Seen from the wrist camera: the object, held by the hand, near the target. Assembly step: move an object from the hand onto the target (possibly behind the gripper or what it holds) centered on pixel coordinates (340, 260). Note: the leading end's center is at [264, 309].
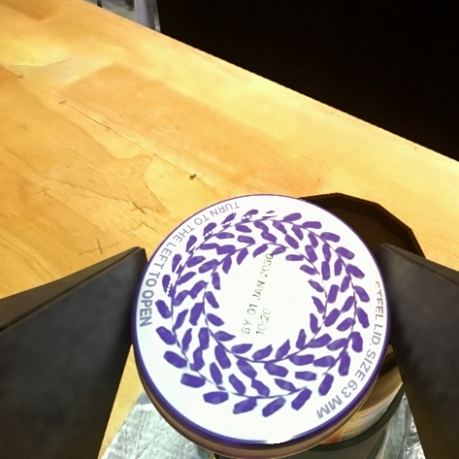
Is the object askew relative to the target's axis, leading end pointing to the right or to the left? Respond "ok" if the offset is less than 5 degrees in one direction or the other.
ok
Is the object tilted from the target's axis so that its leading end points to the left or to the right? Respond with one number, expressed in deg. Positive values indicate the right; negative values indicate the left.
-2.4
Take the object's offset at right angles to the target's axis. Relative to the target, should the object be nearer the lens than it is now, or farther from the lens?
Farther
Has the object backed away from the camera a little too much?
No
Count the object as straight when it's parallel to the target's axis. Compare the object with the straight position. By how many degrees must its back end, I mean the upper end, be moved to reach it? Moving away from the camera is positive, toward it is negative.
+3.5°
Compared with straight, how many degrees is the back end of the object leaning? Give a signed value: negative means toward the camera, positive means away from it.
-3.5°
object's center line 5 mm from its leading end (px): [265, 301]
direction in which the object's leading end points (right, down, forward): [-0.12, 0.68, 0.72]
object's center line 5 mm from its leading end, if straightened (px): [264, 300]
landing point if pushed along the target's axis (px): [264, 328]
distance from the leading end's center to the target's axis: 33.4 mm
